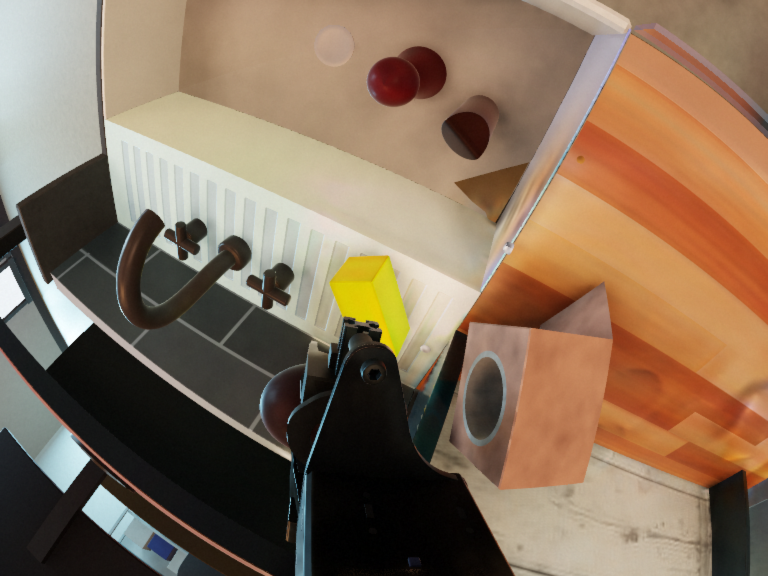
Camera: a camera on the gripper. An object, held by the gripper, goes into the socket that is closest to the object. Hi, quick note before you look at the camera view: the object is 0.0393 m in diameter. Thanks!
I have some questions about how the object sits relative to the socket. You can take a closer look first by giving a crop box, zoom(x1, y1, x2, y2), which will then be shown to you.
zoom(140, 126, 590, 576)
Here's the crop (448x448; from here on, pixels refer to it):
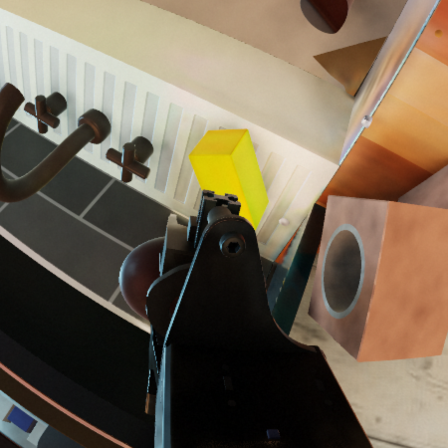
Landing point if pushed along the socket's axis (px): [346, 290]
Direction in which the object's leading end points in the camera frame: [0.98, 0.09, 0.18]
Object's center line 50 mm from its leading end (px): [147, 279]
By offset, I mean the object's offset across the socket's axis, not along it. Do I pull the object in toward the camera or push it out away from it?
Push it out away from the camera, 7.9 mm.
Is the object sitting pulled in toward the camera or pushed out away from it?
Pulled in toward the camera, 7.9 mm.
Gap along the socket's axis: 39.4 mm
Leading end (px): [265, 285]
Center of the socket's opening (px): [340, 271]
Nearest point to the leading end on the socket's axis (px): [262, 264]
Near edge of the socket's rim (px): [361, 271]
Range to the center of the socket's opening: 18.8 cm
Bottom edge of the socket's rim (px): [336, 312]
